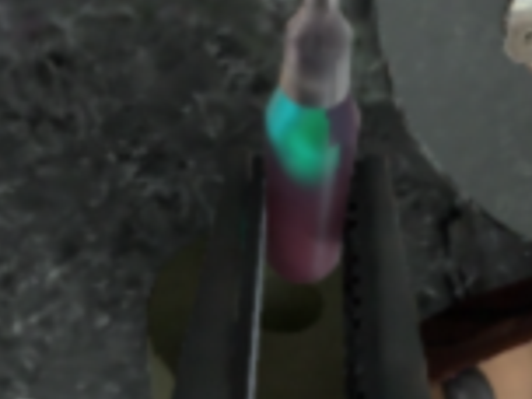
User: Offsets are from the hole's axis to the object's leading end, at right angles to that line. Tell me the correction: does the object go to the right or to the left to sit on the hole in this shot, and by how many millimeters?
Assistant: To the left, 3.2 millimeters
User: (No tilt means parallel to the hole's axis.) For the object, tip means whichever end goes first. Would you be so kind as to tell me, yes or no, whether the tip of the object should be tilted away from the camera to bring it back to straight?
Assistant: No
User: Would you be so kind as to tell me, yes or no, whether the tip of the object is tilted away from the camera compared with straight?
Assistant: Yes
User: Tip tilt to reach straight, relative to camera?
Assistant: 13° toward the camera.
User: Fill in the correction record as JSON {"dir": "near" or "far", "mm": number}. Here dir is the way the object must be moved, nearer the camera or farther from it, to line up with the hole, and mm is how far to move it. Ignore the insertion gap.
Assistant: {"dir": "far", "mm": 2.0}
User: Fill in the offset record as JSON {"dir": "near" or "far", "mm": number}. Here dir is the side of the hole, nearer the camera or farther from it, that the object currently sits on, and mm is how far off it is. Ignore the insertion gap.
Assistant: {"dir": "near", "mm": 2.0}
